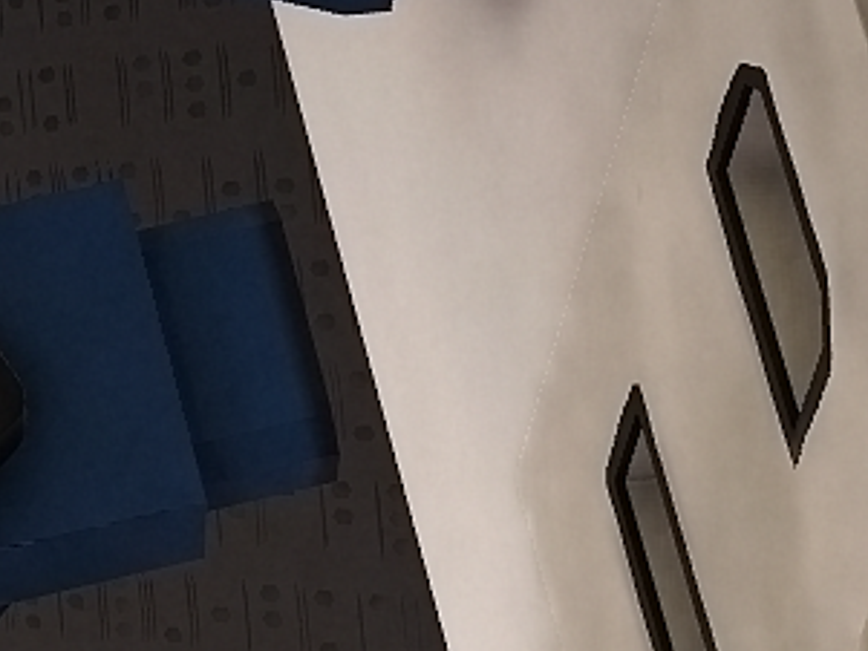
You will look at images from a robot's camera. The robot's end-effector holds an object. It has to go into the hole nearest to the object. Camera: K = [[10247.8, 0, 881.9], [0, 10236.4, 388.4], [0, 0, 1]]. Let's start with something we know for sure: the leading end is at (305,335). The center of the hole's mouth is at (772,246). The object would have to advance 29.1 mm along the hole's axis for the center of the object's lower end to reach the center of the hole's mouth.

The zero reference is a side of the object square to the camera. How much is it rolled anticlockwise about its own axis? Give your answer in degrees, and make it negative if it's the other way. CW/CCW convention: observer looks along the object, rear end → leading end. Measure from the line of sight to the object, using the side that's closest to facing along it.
16.9
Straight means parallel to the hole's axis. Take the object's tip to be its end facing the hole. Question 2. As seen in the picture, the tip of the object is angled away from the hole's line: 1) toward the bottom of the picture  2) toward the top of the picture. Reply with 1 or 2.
2
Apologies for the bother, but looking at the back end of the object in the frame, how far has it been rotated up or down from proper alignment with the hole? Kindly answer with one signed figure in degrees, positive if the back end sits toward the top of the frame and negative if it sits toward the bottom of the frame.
-7.4°
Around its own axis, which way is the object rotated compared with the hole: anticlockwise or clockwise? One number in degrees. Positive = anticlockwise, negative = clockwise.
-14.9
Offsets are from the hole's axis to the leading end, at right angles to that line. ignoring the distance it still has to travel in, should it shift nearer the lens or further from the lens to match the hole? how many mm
nearer the lens, 2.8 mm
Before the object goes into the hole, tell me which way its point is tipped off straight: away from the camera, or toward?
Toward
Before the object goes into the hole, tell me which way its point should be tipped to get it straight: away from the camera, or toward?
Away
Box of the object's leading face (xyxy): [270, 199, 339, 477]
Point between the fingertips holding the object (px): (4,440)
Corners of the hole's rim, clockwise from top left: (751,59), (831,324), (793,434), (715,171)
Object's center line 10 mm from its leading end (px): (144,372)
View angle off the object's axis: 84.6°
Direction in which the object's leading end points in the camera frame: [0.96, -0.23, 0.15]
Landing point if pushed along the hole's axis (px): (763,289)
